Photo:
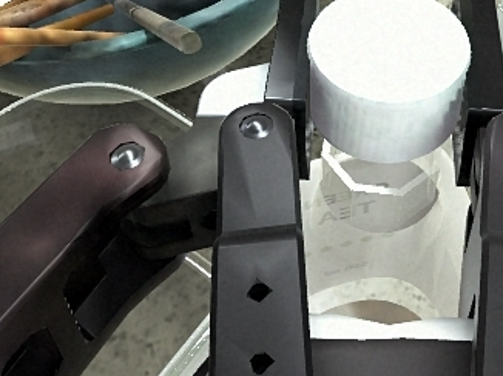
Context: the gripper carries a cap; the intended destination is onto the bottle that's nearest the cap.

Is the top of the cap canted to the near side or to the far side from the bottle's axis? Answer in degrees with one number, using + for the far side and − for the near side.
+5.0
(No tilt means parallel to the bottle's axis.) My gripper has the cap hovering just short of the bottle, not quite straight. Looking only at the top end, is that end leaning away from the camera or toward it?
Away from the camera.
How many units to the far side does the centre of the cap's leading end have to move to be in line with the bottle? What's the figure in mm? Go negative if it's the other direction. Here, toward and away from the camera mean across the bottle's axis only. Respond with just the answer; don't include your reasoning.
-5
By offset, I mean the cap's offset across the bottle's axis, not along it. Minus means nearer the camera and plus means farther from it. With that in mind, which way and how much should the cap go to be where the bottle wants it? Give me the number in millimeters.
-5 mm
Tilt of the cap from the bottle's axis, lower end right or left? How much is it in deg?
Left, 0.7°
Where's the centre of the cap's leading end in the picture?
[384, 100]
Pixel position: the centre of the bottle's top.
[383, 140]
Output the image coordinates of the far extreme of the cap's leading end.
[388, 45]
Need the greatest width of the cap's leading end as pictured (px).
153 px
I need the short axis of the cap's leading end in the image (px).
117 px
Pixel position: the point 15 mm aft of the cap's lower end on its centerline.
[389, 47]
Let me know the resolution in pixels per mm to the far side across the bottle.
4.3
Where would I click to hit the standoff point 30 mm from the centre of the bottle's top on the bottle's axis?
[391, 45]
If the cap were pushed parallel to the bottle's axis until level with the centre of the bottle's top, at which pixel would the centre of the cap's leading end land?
[382, 119]
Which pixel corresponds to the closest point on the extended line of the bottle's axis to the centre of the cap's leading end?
[384, 121]
